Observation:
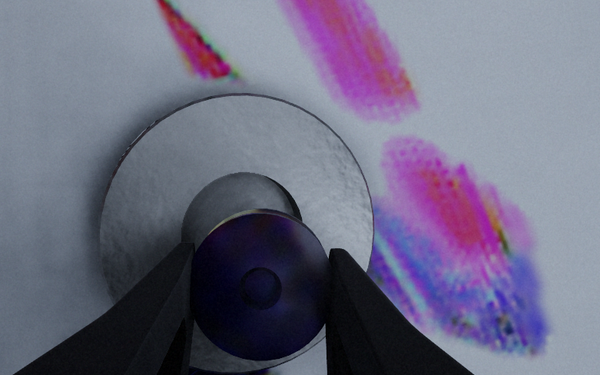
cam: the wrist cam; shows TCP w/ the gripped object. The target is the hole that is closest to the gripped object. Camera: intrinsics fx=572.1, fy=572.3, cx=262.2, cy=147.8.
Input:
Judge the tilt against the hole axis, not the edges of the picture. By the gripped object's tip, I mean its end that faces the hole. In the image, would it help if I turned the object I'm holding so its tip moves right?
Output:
No

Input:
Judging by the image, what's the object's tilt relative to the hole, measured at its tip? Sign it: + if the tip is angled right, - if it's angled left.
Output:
14°

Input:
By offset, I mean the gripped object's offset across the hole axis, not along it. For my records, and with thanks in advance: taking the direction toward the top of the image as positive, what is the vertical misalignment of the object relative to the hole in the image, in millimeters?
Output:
-6.2 mm

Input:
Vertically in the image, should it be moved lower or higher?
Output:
Higher
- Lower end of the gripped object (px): (261, 274)
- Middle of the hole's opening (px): (243, 234)
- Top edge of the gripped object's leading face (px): (261, 207)
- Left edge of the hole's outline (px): (180, 237)
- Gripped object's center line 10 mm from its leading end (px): (260, 286)
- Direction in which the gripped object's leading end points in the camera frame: [0.02, 0.00, 1.00]
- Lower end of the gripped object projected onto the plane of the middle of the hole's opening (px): (249, 261)
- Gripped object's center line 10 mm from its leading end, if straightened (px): (273, 287)
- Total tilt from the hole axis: 14°
